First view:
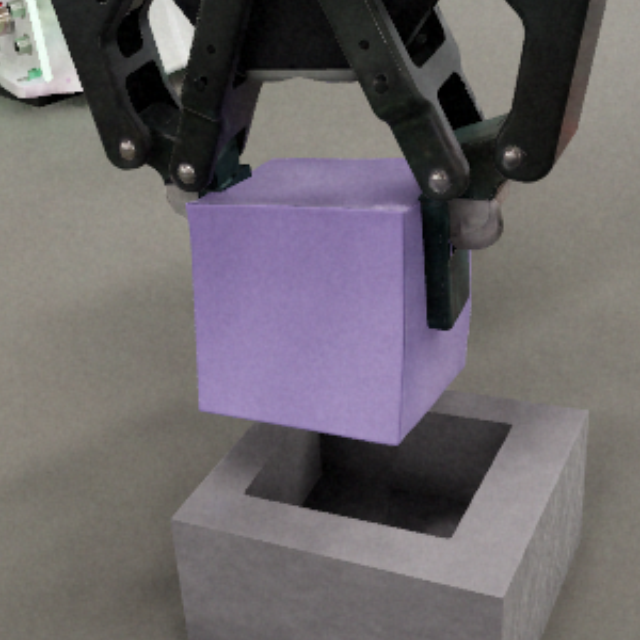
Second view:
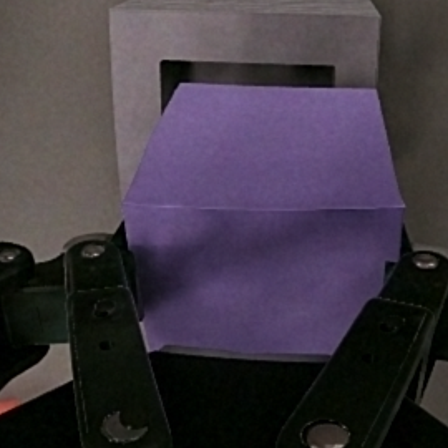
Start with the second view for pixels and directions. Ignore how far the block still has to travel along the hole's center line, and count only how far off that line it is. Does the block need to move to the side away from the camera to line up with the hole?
Yes
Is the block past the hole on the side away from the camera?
No
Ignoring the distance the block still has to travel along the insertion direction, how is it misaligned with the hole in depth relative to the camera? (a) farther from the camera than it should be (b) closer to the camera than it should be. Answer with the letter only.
b
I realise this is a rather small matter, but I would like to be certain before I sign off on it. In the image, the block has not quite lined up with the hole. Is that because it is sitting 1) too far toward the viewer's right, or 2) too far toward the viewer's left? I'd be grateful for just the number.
1
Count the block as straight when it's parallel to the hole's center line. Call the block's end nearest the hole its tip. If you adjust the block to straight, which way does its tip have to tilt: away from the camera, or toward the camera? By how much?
Away from the camera, 7 degrees
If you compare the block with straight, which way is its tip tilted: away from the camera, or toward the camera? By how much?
Toward the camera, 7 degrees
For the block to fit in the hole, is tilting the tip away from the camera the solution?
Yes
